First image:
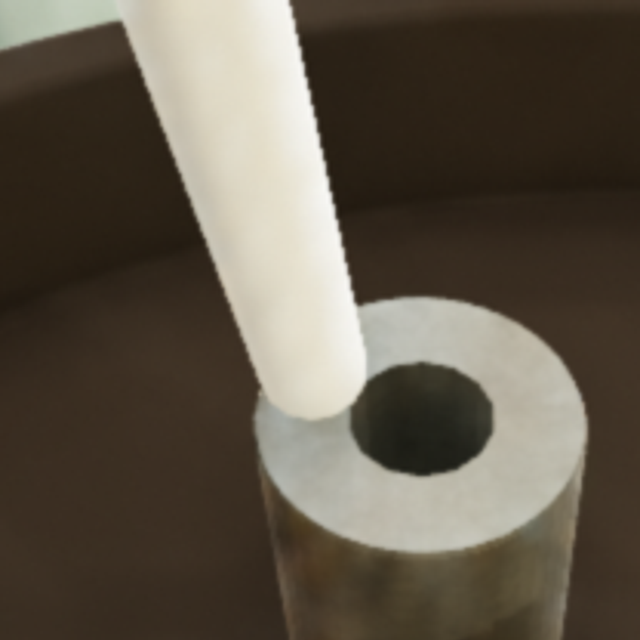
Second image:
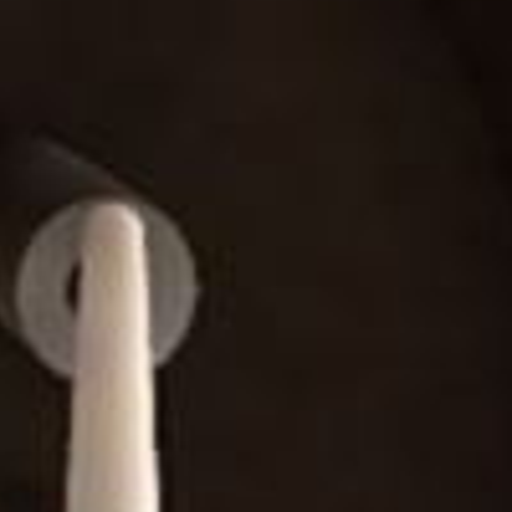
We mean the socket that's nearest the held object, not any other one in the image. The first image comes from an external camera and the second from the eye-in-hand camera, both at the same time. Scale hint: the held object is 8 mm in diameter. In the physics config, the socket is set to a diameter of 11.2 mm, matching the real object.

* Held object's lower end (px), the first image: (313, 370)
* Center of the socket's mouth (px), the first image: (421, 417)
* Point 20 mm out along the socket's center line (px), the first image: (417, 212)
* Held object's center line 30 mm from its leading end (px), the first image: (236, 112)
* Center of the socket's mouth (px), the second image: (106, 290)
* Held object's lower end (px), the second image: (113, 233)
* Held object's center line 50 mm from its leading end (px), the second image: (112, 322)
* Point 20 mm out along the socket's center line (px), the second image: (148, 325)
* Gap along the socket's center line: 3 mm
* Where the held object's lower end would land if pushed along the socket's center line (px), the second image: (107, 229)
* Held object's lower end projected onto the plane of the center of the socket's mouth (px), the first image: (316, 399)

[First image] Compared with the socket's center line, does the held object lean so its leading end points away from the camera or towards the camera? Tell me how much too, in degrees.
Away, 15°

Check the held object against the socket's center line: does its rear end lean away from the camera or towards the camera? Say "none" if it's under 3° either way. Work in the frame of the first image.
Towards

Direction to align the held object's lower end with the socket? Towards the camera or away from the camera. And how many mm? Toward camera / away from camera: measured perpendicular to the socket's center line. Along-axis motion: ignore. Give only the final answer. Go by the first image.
Towards, 2 mm

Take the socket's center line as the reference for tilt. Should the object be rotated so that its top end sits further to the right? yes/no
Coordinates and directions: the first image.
yes
